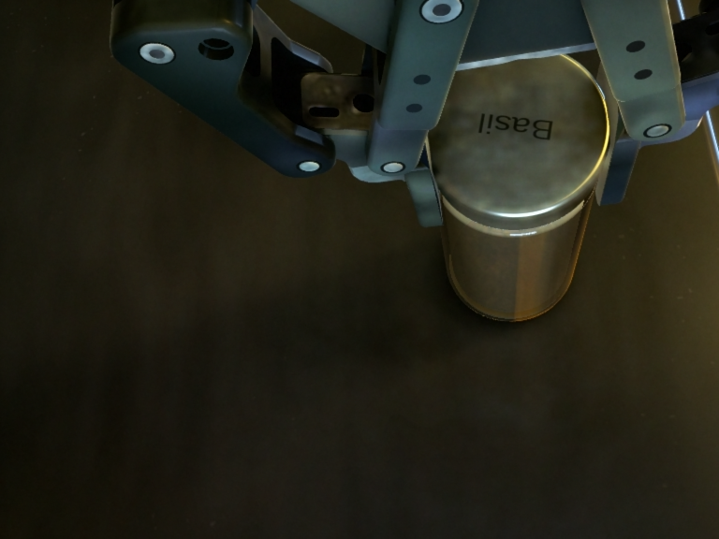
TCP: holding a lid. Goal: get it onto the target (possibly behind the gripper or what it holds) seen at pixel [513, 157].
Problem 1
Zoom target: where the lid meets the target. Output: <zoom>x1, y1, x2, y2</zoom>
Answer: <zoom>380, 0, 690, 310</zoom>
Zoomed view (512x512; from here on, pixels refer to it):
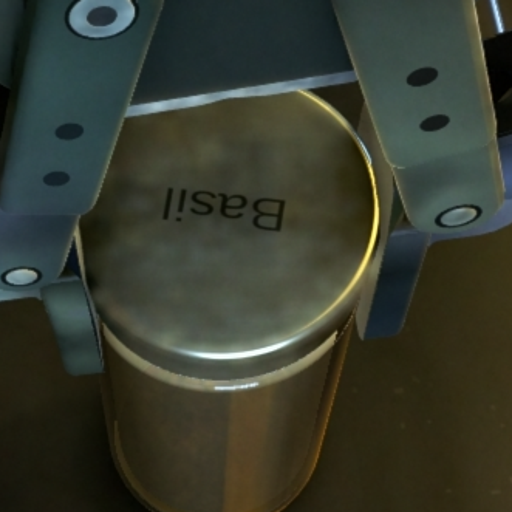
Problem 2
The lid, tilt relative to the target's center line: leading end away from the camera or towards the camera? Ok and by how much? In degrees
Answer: 10 degrees away
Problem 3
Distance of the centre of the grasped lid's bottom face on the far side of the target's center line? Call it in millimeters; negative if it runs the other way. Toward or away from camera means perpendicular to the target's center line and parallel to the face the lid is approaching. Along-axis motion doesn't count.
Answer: +0.4
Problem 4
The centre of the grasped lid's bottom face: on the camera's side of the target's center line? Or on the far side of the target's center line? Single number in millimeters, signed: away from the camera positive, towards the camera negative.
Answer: +0.4
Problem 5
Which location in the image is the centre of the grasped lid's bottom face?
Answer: (222, 244)
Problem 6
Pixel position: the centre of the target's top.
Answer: (220, 259)
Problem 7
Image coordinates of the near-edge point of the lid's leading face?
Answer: (216, 382)
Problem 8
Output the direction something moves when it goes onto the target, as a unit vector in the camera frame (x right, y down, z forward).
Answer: [0.17, 0.37, 0.91]
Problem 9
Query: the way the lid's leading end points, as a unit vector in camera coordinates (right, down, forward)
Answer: [0.20, 0.20, 0.96]
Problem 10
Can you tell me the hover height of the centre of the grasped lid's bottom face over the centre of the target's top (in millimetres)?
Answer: 4.2
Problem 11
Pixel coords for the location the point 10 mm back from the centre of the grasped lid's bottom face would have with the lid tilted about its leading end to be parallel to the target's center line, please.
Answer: (224, 208)
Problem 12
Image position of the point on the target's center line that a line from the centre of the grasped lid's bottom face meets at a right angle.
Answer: (221, 246)
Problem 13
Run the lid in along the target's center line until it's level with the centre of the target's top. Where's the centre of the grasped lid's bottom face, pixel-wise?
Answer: (222, 257)
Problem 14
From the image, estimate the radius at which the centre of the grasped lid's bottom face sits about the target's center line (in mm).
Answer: 0.4
